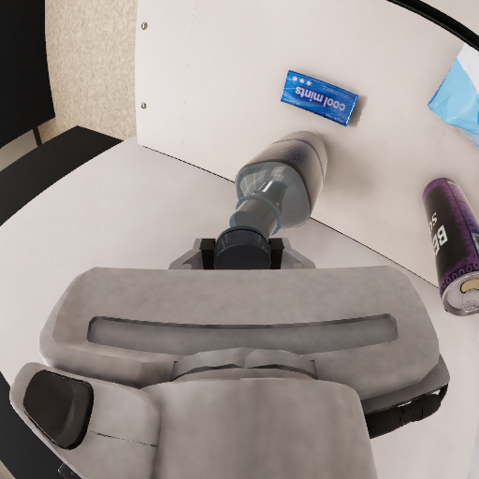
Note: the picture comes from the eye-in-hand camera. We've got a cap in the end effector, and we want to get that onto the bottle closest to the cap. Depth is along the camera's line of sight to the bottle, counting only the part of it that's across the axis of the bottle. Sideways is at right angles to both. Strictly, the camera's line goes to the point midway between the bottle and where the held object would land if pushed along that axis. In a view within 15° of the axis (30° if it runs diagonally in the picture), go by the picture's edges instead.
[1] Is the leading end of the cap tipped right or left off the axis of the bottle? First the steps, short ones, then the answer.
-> Leading end at [242, 247]
10 mm back along its center line: [242, 256]
If it were straight, that would be at [235, 256]
The difference has a component of 5.4 px right
At about 1.44 px/mm, that's 5.4 / 1.44 = 3.8 mm
Its back end leans asin(3.8 / 10) = 22° that way, so its leading end points left
Answer: Left
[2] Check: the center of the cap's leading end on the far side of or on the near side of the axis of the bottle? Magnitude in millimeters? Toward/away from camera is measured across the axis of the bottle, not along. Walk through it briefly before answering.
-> Leading end at [242, 247], bottle at [248, 229]
Gap along the axis ≈ 12.1 mm
Pushed straight on, it lands at [249, 237]
Its miss has a component of 6.0 px to the far side
Scale that way ≈ 0.9 px/mm
Offset = 6.0 / 0.9 = 6.7 mm
Answer: 6.7 mm to the far side
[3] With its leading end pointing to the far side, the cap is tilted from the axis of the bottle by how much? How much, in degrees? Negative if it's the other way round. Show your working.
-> Leading end at [242, 247]
10 mm back along its center line: [242, 256]
If it were straight, that would be at [235, 256]
The difference has a component of 2.2 px to the near side
At about 0.85 px/mm, that's 2.2 / 0.85 = 2.6 mm
Its back end leans asin(2.6 / 10) = 15° that way, so its leading end points to the far side
Answer: +15
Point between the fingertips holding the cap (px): [241, 244]
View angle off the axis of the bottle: 47 degrees
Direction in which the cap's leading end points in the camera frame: [0.00, -0.63, 0.77]
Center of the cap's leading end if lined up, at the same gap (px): [241, 239]
